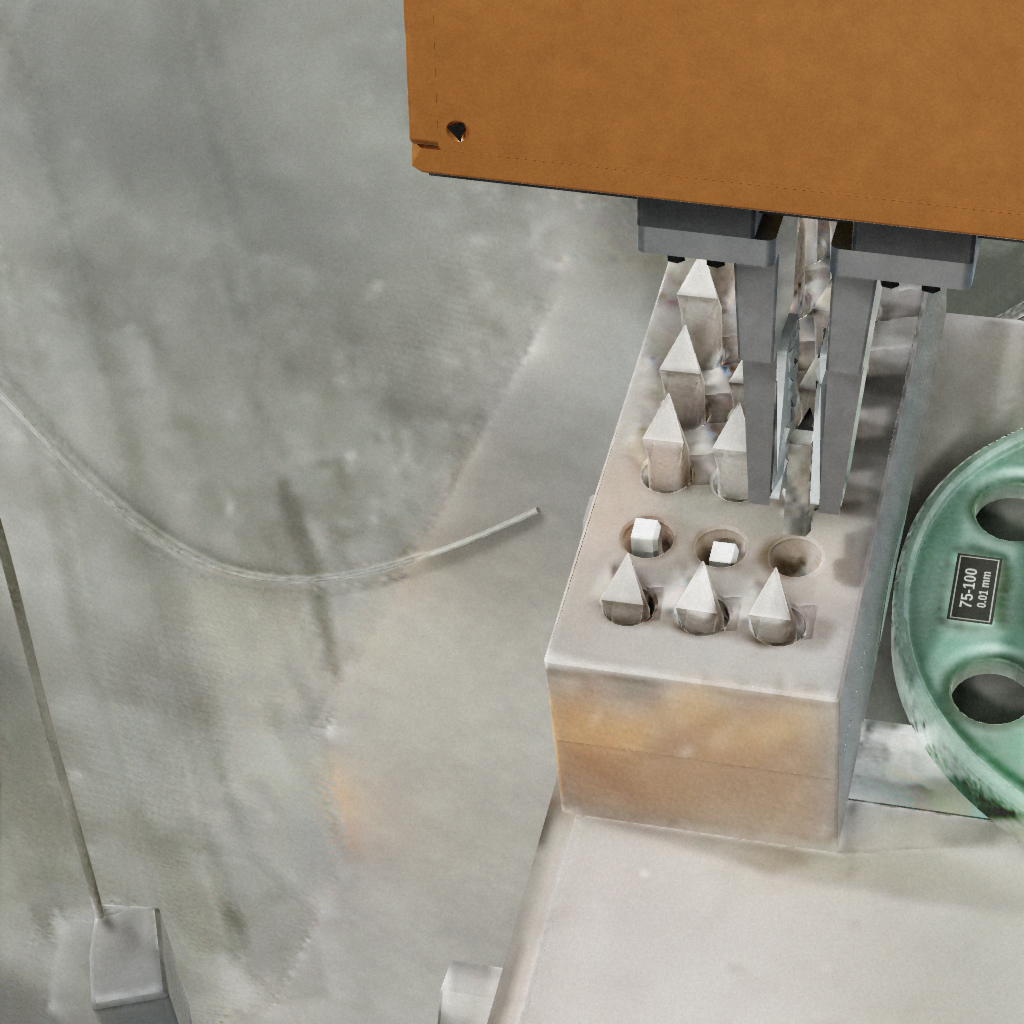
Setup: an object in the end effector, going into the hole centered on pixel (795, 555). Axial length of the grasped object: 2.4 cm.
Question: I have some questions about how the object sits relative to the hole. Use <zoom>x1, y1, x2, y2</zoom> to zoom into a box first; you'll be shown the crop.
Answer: <zoom>650, 390, 910, 650</zoom>
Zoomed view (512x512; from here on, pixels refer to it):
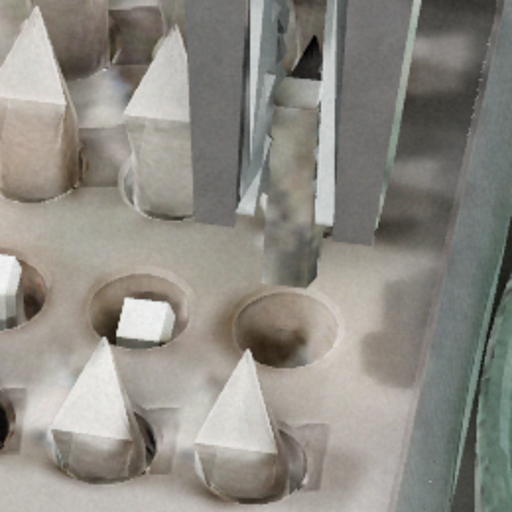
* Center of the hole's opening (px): (286, 326)
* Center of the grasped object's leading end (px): (291, 271)
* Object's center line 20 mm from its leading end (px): (301, 121)
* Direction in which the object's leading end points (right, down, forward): [0.01, 0.82, 0.57]
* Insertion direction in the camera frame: [0.08, 0.68, 0.73]
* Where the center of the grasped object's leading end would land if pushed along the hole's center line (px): (291, 365)
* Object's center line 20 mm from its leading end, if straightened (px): (291, 146)
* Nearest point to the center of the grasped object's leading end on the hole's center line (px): (285, 231)
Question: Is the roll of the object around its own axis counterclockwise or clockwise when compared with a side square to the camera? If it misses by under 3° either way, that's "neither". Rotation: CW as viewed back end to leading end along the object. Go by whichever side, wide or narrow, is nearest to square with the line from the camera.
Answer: Clockwise
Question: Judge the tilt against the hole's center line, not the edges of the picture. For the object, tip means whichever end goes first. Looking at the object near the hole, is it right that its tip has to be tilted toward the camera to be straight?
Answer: No
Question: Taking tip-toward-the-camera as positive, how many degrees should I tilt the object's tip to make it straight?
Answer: -12 degrees
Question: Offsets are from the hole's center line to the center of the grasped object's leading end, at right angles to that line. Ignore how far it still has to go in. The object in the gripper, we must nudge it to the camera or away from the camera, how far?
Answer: Away from the camera, 6.0 mm.
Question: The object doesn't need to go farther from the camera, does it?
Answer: Yes, it does.
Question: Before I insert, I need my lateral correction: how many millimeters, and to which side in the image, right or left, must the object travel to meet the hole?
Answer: 0.6 mm, left
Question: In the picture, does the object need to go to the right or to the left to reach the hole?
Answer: It needs to go to the left.
